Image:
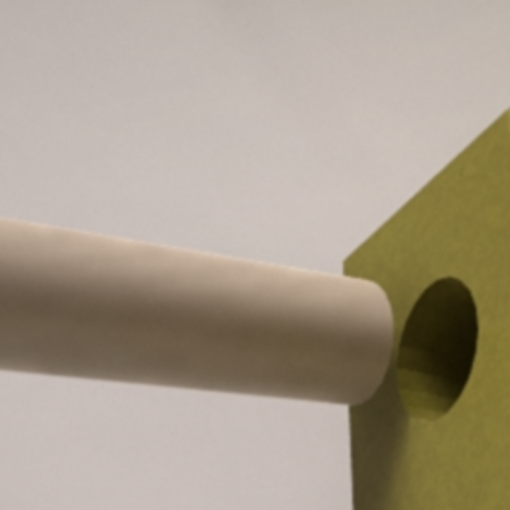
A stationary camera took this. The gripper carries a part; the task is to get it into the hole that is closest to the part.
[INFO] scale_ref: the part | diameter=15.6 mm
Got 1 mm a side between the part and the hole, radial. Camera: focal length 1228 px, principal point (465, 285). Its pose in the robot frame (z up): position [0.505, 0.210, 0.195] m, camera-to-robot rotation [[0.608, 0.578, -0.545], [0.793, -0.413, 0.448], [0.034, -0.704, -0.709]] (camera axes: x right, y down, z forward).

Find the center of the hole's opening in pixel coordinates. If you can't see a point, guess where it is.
(435, 349)
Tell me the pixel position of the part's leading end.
(358, 342)
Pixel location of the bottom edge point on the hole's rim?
(419, 422)
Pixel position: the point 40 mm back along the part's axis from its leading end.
(38, 299)
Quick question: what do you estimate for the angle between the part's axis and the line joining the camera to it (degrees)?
58 degrees
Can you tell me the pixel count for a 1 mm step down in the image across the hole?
8.4
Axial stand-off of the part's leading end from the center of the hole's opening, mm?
4.5 mm
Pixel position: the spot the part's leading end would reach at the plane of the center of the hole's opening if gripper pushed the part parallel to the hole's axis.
(388, 349)
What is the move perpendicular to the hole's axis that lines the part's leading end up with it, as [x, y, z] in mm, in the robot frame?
[8.6, 0.9, 7.2]
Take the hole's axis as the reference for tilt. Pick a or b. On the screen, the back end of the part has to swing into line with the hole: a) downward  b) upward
b
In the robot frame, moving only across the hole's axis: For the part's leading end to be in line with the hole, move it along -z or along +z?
+z
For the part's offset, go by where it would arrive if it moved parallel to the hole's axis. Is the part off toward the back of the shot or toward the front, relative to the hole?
Toward the back
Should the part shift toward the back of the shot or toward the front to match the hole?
Toward the front
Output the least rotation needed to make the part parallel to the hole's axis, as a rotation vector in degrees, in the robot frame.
[-1, -3, -5]
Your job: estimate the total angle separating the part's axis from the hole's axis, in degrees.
6 degrees
